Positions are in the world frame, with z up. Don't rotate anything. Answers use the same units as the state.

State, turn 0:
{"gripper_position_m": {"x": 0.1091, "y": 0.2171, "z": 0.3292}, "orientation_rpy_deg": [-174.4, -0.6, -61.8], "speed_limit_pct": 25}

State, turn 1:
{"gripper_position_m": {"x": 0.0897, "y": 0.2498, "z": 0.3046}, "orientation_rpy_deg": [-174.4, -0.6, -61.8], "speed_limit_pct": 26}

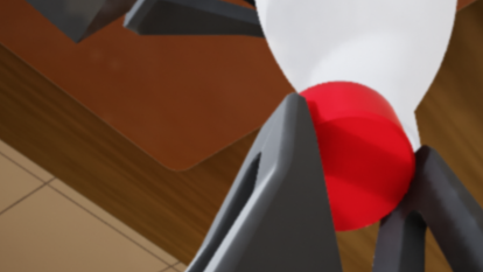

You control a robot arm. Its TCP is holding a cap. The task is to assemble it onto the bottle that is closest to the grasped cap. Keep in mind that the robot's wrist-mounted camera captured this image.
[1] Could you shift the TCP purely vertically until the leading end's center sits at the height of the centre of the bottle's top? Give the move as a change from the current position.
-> {"x": 0.0000, "y": 0.0000, "z": -0.0071}
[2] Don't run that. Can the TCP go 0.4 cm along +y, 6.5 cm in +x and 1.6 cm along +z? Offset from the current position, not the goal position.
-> {"x": 0.0650, "y": 0.0040, "z": 0.0160}
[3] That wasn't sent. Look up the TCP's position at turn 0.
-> {"x": 0.1091, "y": 0.2171, "z": 0.3292}
